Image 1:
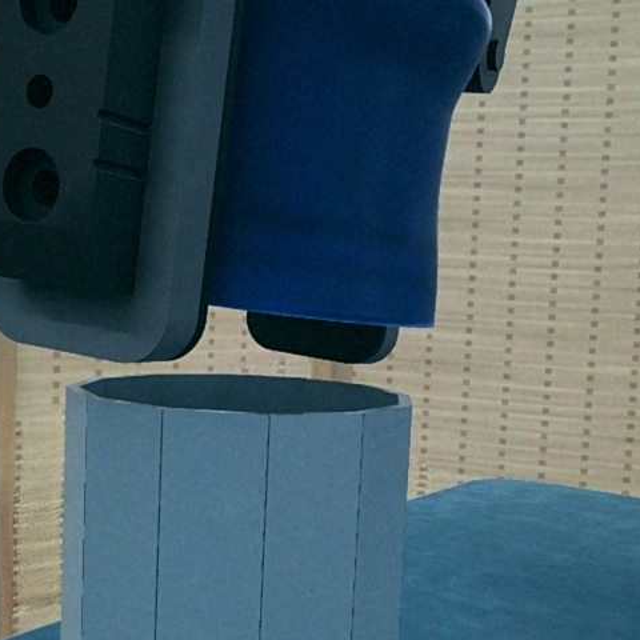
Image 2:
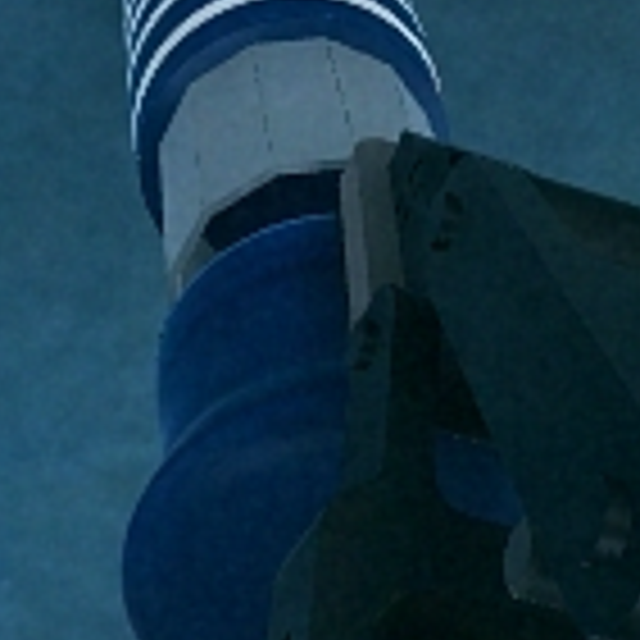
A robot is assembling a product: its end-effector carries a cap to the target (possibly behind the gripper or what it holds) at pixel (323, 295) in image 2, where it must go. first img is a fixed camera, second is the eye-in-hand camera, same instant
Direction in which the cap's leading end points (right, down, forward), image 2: [-0.01, -0.47, 0.89]
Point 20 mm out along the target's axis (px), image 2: (344,393)
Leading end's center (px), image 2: (345,376)
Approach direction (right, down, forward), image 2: [-0.10, -0.47, 0.88]
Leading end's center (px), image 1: (243,299)
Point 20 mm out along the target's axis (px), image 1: (250,220)
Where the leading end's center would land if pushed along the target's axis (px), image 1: (240,385)
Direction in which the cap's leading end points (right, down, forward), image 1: [-0.13, 0.98, 0.12]
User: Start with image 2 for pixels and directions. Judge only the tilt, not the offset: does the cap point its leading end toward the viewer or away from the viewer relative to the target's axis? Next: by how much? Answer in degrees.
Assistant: 1 deg away
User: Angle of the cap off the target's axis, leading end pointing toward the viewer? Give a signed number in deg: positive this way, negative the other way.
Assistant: -1
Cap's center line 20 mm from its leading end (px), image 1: (264,133)
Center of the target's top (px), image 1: (243,390)
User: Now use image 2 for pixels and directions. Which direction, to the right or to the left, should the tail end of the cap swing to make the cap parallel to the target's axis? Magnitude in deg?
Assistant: 5 deg right
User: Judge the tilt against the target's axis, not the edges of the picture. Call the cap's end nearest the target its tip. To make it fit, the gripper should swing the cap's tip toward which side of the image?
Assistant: Left
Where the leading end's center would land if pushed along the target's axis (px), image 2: (334,325)
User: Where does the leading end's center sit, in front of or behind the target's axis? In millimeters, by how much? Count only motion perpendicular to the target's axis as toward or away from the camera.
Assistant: 5.0 mm behind
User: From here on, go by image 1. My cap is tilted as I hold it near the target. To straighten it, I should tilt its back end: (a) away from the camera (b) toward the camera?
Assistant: a
